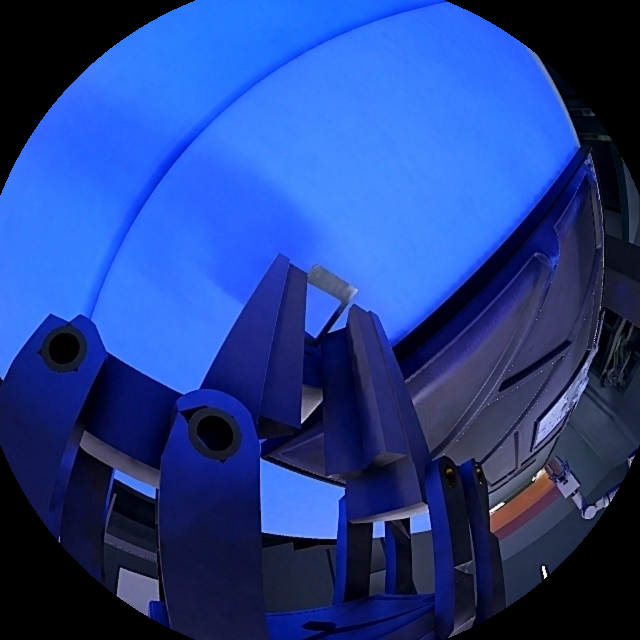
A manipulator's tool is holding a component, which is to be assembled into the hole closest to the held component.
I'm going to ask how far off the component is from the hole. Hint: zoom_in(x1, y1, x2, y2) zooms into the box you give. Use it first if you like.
zoom_in(260, 260, 370, 370)
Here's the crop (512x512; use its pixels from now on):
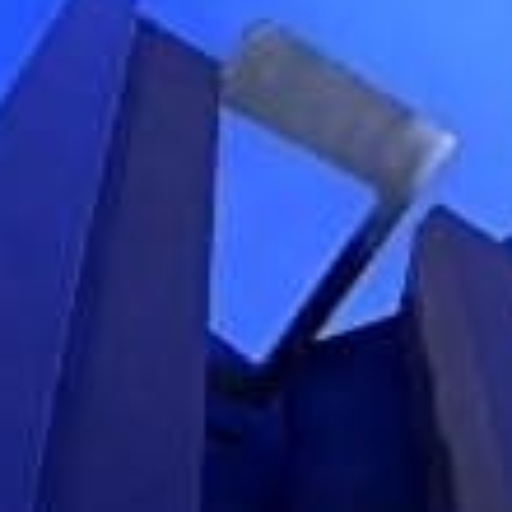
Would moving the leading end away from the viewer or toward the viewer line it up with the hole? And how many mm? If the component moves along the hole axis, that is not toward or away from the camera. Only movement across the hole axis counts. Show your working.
Leading end at (204, 388), hole at (163, 406)
Gap along the axis ≈ 2.3 mm
Pushed straight in, it lands at (190, 409)
Its miss has a component of 13.3 px away from the viewer
Scale that way ≈ 5.08 px/mm
Offset = 13.3 / 5.08 = 2.6 mm
Answer: 2.6 mm toward
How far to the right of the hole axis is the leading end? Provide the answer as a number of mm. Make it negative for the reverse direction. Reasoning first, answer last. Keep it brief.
Leading end at (204, 388), hole at (163, 406)
Gap along the axis ≈ 2.3 mm
Pushed straight in, it lands at (190, 409)
Its miss has a component of 23.2 px to the right
Scale that way ≈ 11.87 px/mm
Offset = 23.2 / 11.87 = 2.0 mm
Answer: 2.0
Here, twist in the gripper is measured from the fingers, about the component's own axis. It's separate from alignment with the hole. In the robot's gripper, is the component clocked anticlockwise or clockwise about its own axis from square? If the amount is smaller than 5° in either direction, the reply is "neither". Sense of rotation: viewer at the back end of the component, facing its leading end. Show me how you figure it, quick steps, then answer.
Across its leading end, its midline runs from (143, 368) to (260, 407)
Square in the fingers, that would run from (138, 355) to (266, 420)
So it's rolled about 18° anticlockwise
Answer: anticlockwise
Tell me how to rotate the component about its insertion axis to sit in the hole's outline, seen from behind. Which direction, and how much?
Clockwise, 18 degrees
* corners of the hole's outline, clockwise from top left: (87, 363), (234, 433), (237, 448), (87, 377)
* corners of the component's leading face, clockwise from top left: (141, 364), (258, 404), (262, 411), (145, 371)
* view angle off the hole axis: 64°
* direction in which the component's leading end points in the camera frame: [-0.56, 0.80, 0.24]
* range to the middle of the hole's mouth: 9.2 cm
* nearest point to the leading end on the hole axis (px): (177, 386)
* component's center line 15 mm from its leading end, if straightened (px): (302, 248)
